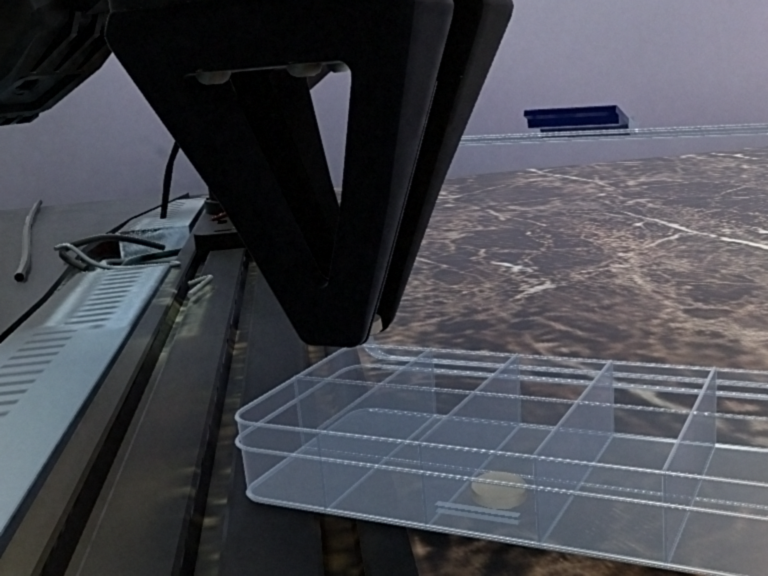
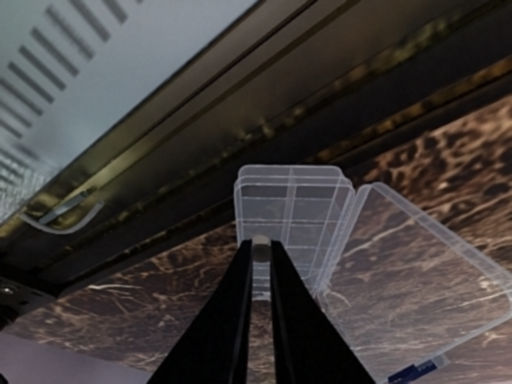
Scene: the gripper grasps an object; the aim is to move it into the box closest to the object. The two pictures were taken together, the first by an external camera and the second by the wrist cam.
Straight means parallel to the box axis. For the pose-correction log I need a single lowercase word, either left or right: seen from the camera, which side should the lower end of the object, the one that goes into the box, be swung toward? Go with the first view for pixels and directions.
left
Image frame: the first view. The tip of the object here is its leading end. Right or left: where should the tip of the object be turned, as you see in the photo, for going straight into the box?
left
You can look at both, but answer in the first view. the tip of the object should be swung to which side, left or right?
left
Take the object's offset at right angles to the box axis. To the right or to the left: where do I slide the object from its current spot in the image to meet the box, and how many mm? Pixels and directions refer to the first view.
To the right, 7.8 mm
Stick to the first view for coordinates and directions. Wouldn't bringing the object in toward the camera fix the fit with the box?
Yes
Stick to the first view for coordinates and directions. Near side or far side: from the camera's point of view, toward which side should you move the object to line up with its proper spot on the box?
Near side
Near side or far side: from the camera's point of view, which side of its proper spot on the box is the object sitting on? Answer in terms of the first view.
Far side
